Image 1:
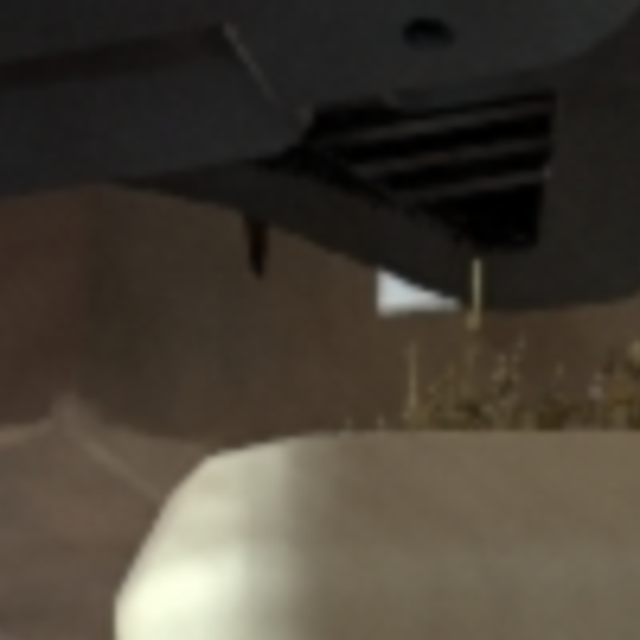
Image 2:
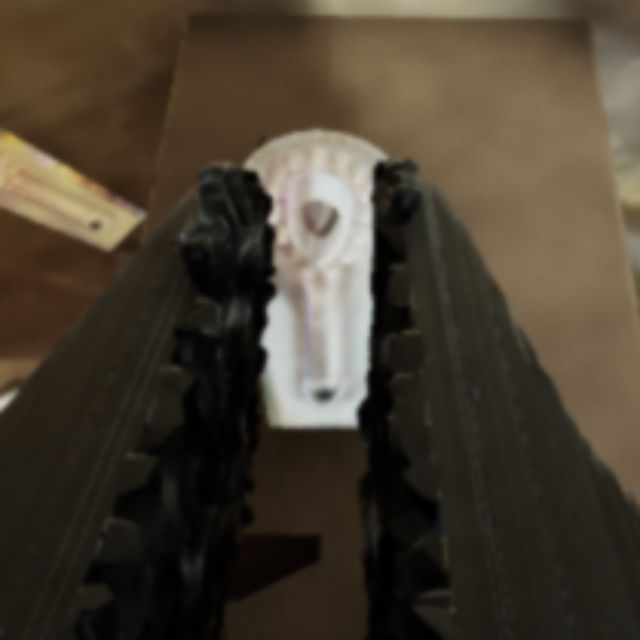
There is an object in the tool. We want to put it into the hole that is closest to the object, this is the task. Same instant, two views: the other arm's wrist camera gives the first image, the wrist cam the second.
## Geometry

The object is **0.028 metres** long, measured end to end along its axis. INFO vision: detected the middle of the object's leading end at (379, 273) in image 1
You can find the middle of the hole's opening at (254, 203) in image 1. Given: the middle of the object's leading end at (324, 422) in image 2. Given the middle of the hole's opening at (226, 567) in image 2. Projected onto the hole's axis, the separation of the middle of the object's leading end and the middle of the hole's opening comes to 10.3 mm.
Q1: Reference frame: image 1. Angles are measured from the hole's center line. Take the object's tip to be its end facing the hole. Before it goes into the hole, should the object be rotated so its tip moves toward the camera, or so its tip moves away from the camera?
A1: It should be rotated so its tip moves away from the camera.
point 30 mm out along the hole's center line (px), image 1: (553, 123)
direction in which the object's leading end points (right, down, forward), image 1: [-0.96, 0.19, 0.20]
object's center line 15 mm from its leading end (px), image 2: (321, 277)
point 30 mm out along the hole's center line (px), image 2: (204, 317)
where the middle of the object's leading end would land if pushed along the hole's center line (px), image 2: (326, 500)
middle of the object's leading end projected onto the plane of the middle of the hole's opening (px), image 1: (279, 299)
